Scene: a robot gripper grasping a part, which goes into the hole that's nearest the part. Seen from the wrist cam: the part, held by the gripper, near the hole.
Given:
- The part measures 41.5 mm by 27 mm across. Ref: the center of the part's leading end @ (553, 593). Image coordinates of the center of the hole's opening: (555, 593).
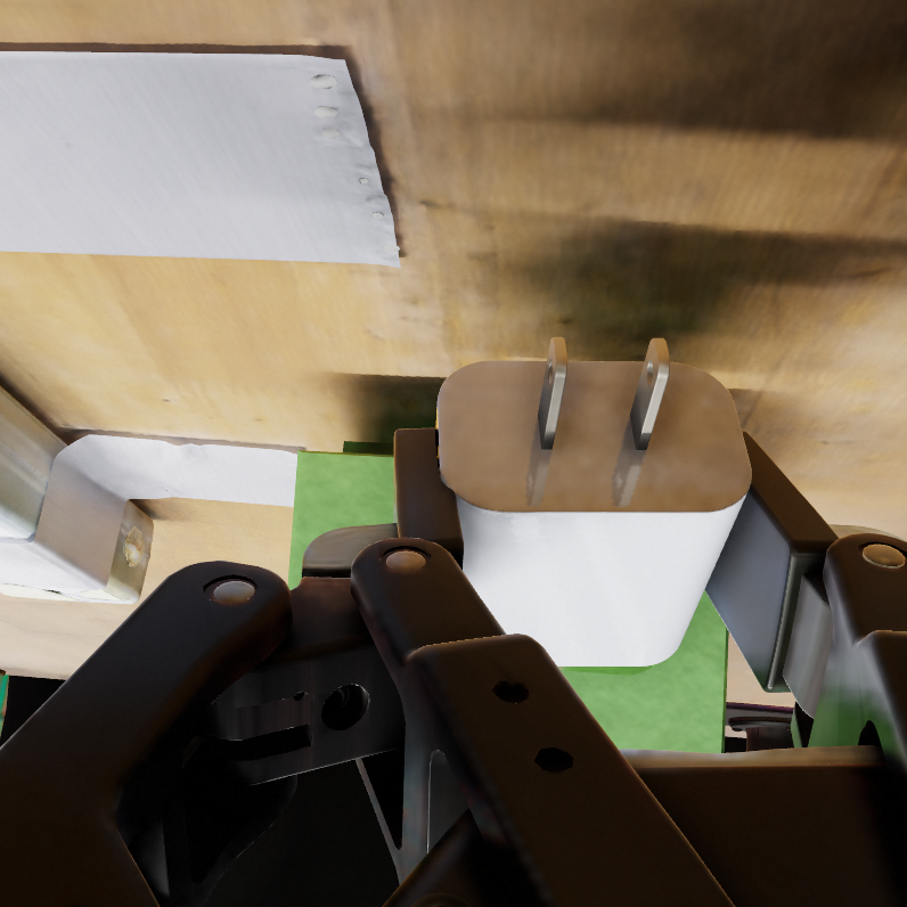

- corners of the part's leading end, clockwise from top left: (426, 526), (664, 527), (691, 667), (429, 667)
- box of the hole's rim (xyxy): [440, 514, 673, 675]
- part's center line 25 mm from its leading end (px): (574, 504)
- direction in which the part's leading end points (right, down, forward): [-0.03, 0.63, 0.78]

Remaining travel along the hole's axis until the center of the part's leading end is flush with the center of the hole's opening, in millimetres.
Unclear from nearly end-on: roughly 15 to 36 mm. A look from the side would help.
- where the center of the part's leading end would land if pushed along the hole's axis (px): (553, 590)
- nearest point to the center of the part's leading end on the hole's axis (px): (554, 596)
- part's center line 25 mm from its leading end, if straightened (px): (552, 598)

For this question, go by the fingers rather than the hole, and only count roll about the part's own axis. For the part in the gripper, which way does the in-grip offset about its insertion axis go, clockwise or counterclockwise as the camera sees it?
clockwise

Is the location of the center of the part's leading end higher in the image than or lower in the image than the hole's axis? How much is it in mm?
0 mm

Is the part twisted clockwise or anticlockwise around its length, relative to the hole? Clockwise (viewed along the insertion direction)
anticlockwise

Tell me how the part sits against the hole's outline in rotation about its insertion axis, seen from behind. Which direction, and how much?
Counterclockwise, 6 degrees

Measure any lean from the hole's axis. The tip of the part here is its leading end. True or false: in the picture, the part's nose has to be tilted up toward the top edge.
True

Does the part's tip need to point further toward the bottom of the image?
No

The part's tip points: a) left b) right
a

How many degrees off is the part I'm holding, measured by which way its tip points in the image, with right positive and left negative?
-8°

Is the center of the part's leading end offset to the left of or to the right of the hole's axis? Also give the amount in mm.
0 mm

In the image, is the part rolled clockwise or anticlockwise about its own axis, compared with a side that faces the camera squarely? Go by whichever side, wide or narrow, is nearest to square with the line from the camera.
anticlockwise
